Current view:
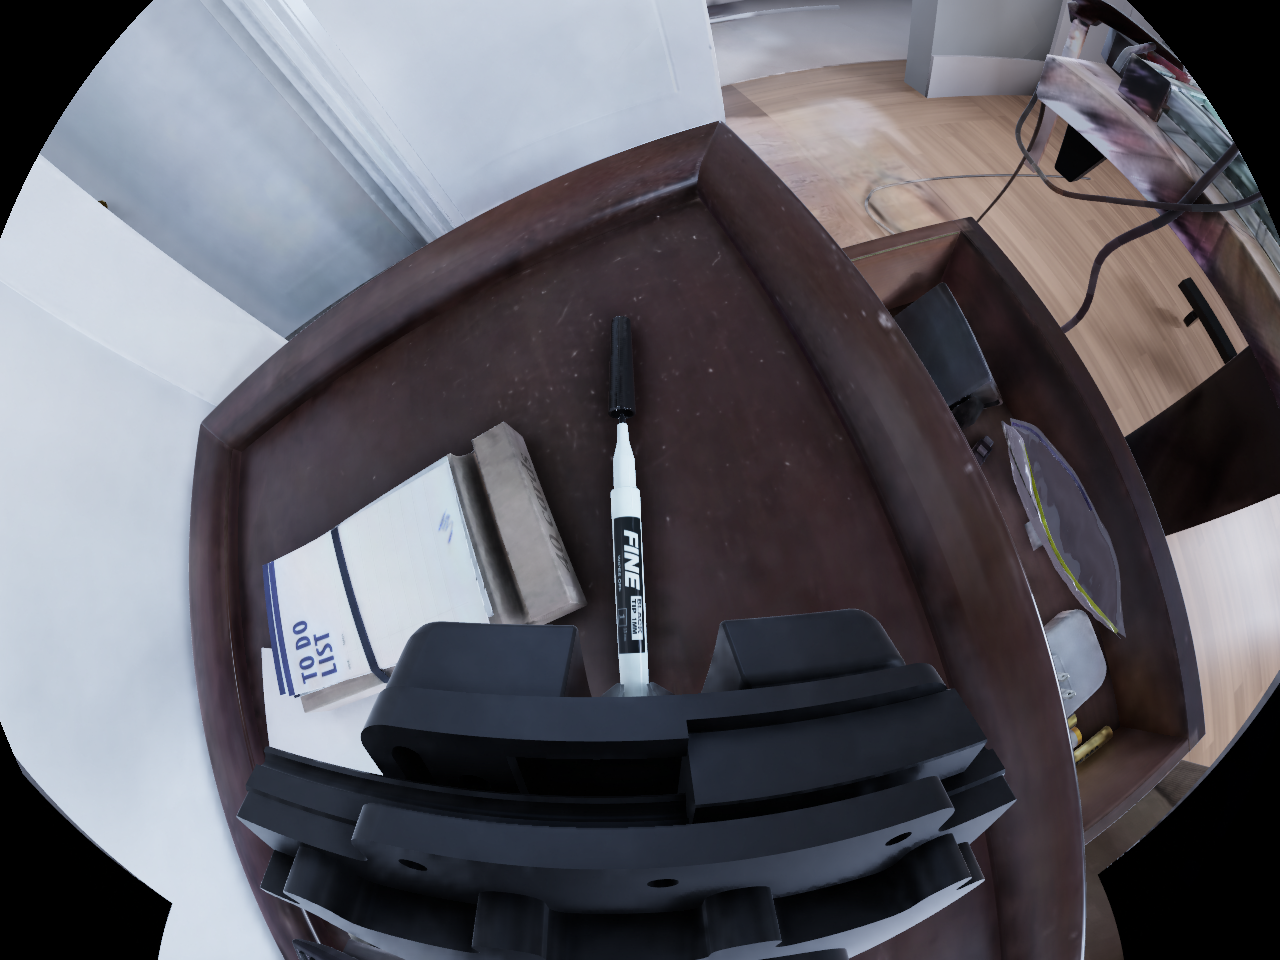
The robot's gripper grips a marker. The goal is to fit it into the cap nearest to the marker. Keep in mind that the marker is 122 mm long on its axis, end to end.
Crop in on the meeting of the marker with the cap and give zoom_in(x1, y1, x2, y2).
zoom_in(570, 380, 670, 480)
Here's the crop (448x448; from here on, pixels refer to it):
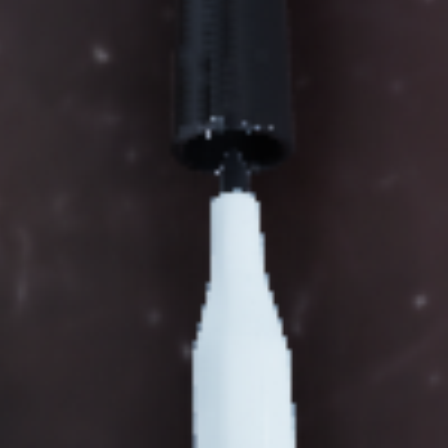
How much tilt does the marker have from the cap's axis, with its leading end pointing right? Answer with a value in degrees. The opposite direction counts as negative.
-1
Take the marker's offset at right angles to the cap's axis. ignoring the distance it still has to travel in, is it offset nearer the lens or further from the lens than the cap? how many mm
nearer the lens, 1.9 mm
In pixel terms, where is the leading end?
x=232, y=149
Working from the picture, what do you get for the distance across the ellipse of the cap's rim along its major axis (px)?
99 px
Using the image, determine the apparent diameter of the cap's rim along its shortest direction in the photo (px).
41 px
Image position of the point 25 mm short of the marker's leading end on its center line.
x=243, y=407
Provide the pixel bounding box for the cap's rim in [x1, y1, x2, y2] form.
[182, 131, 281, 172]
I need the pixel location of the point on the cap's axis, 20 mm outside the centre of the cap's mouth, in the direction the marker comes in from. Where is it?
x=235, y=360
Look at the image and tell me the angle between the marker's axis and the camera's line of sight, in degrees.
61°
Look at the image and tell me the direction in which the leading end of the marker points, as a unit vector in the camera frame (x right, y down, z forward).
[-0.05, -0.93, 0.35]
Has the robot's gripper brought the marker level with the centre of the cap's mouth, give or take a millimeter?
Yes
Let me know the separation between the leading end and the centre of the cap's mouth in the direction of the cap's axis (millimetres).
0.6 mm
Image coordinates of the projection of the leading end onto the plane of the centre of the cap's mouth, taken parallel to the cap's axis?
x=232, y=143
